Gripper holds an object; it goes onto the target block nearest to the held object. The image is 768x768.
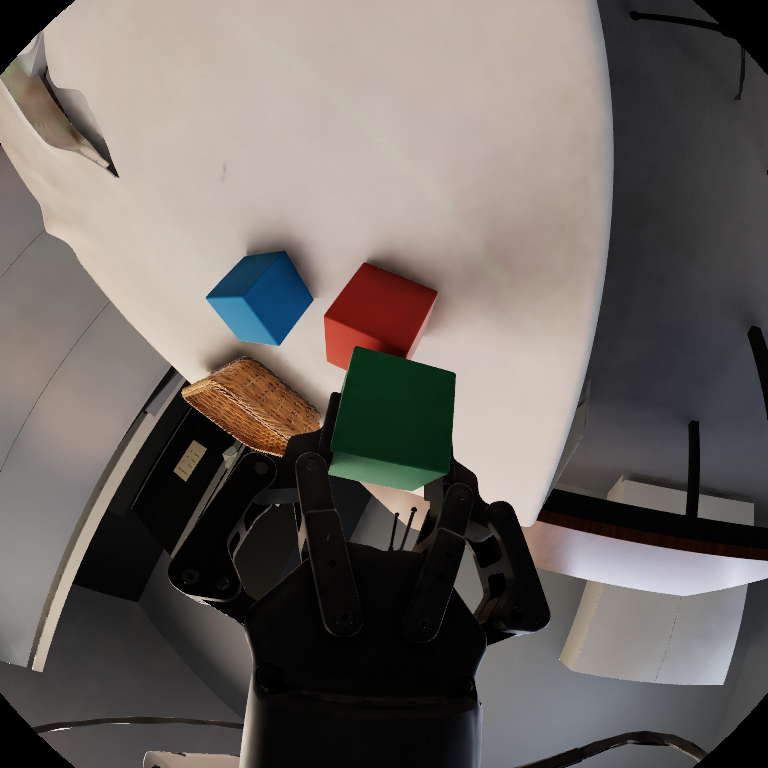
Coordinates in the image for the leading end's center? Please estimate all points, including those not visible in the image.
[393, 381]
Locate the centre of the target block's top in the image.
[361, 357]
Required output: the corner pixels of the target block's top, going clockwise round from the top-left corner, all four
[322, 315], [407, 352], [394, 394], [325, 362]
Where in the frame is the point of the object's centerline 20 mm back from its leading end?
[388, 416]
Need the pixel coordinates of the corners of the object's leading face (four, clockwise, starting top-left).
[354, 343], [457, 371], [422, 410], [340, 389]
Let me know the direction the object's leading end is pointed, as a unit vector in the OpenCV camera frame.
[0.15, -0.86, 0.48]
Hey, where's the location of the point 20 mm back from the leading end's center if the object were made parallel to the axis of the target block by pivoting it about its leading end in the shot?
[377, 413]
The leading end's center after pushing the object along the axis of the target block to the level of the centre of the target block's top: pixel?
[402, 364]
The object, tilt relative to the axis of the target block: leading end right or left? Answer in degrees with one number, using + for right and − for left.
-15.3
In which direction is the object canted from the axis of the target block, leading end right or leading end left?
left
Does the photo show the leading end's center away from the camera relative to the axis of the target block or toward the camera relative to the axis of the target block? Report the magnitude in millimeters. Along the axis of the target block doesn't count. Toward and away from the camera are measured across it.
16 mm toward
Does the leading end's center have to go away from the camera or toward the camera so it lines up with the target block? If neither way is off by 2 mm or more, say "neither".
away
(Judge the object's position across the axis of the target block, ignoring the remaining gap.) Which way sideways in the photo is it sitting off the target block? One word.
right
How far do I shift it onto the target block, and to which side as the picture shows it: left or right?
22 mm to the left
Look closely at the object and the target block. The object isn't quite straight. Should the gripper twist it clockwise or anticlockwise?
anticlockwise
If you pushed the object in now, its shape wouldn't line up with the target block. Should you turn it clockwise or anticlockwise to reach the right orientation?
Turn it anticlockwise.
